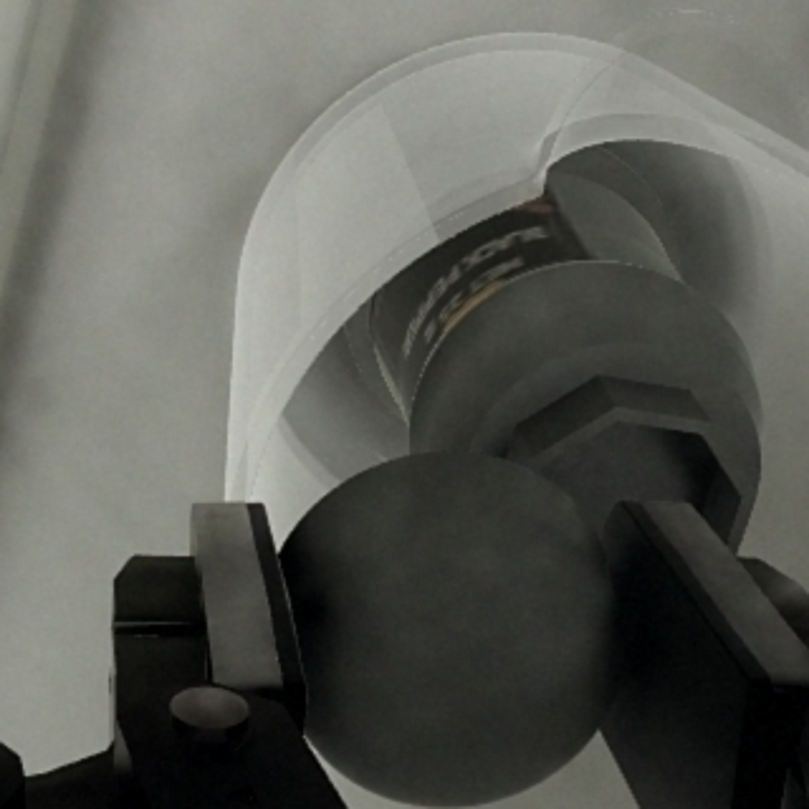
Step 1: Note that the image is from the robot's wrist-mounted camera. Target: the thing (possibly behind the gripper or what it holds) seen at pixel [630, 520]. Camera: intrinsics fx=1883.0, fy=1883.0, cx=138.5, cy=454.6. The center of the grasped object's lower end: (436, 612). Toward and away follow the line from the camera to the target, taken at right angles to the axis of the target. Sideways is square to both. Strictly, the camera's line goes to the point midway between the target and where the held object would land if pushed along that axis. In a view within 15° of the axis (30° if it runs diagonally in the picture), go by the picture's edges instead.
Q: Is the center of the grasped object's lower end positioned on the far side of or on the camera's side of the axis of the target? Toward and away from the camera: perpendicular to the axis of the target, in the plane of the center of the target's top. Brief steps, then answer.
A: Leading end at (436, 612), target at (630, 520)
Gap along the axis ≈ 22.5 mm
Pushed straight on, it lands at (404, 501)
Its miss has a component of 101.2 px towards the camera
Scale that way ≈ 8.83 px/mm
Offset = 101.2 / 8.83 = 11.5 mm
Final answer: Camera's side
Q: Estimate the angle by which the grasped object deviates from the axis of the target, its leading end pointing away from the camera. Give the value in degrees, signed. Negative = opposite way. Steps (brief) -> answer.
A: If it were straight, the grasped object would be seen about 31° from end-on
It's seen about 30° from end-on
Its rear end leans 31 - 30 = 1° towards the camera, so its leading end points away from the camera
Final answer: 1
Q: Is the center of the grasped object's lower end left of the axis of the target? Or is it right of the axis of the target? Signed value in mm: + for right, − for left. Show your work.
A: Leading end at (436, 612), target at (630, 520)
Gap along the axis ≈ 22.5 mm
Pushed straight on, it lands at (404, 501)
Its miss has a component of 202.0 px left
Scale that way ≈ 10.15 px/mm
Offset = 202.0 / 10.15 = 19.9 mm
Final answer: -19.9
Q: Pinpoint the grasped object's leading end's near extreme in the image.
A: (371, 467)
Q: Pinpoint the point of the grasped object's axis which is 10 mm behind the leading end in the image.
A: (457, 668)
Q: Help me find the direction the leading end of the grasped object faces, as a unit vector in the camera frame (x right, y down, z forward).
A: [-0.03, -0.39, 0.92]
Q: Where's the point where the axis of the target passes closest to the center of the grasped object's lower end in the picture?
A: (691, 632)
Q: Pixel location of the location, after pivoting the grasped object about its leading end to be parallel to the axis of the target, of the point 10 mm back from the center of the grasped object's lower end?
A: (454, 670)
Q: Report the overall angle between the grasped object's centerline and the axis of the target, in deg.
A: 2
